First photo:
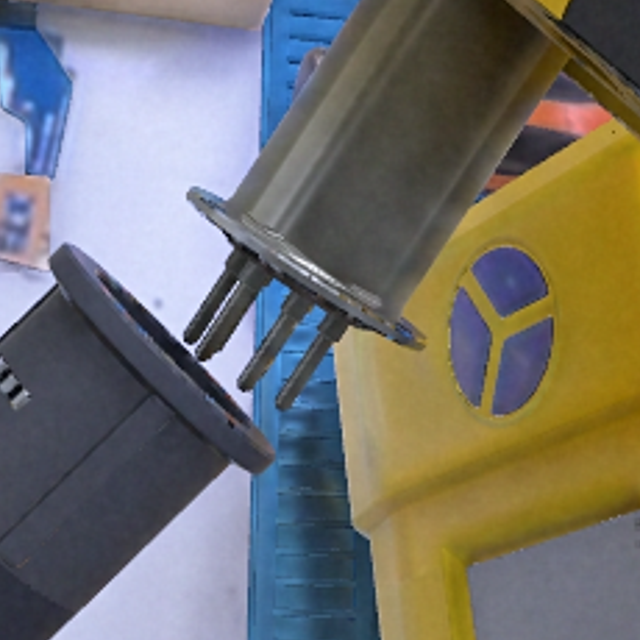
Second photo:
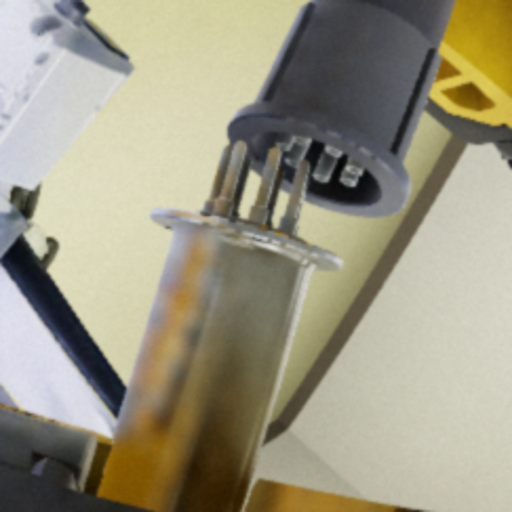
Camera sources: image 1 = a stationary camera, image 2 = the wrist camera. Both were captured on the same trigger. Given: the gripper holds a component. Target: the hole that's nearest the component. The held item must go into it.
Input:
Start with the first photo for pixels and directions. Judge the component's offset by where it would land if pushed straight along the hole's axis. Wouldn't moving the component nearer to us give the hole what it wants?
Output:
Yes
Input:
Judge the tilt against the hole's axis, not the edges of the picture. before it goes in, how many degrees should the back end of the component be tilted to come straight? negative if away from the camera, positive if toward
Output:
-6°
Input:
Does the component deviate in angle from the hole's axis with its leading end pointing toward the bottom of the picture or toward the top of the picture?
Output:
Down
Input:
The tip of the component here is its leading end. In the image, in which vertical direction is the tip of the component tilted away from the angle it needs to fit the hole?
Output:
Down
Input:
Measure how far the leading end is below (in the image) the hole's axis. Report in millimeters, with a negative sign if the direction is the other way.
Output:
6.5
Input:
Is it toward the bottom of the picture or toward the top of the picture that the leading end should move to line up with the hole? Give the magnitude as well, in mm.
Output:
Up, 6.5 mm
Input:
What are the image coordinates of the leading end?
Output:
[236, 376]
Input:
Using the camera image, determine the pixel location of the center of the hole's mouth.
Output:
[172, 349]
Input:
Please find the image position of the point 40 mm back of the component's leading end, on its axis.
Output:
[452, 47]
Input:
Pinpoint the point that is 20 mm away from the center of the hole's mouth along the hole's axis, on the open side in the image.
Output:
[316, 208]
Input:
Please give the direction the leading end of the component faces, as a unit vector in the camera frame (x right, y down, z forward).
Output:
[-0.55, 0.83, 0.06]
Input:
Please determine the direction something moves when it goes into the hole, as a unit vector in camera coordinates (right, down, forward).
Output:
[-0.72, 0.70, -0.03]
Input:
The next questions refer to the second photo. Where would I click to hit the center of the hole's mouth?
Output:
[314, 170]
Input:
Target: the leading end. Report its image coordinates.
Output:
[269, 155]
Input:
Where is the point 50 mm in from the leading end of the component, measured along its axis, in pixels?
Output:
[174, 481]
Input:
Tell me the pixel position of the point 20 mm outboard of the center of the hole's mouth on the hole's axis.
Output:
[261, 286]
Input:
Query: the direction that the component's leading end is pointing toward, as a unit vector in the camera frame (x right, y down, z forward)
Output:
[0.28, -0.93, 0.25]
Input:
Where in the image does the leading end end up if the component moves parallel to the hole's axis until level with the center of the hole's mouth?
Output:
[276, 141]
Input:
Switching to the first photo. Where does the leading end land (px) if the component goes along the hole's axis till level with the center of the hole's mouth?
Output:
[219, 392]
